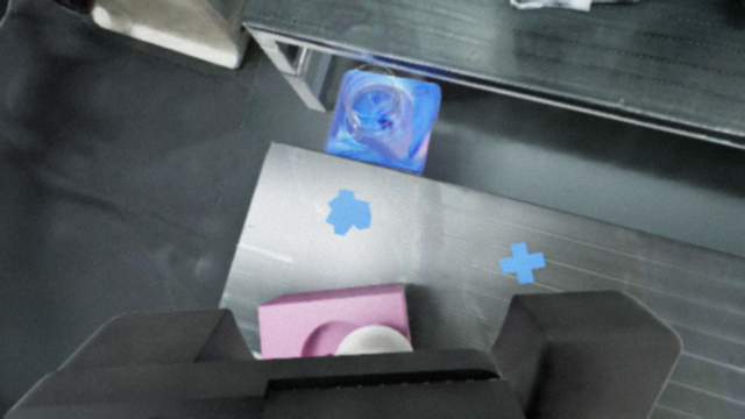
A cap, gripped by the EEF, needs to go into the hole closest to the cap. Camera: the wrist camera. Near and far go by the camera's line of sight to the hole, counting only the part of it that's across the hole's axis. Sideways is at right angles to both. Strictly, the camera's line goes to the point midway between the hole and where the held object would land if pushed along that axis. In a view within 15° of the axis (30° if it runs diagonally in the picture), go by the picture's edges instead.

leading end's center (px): [374, 364]
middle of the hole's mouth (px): [340, 362]
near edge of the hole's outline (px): [355, 323]
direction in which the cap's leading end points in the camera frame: [-0.02, -0.06, 1.00]
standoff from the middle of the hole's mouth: 5 mm
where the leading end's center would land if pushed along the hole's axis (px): [375, 360]
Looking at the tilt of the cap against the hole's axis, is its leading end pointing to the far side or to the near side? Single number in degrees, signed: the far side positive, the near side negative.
-5
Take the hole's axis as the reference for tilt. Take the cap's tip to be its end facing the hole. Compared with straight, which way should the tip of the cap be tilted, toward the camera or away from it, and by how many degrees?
Away from the camera, 5°
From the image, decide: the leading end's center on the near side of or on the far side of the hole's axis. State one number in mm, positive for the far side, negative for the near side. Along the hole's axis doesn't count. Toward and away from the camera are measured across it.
-9
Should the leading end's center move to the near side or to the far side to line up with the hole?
far side
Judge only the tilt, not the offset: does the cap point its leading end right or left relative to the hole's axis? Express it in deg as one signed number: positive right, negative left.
-10
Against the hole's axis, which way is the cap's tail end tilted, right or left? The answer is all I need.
right
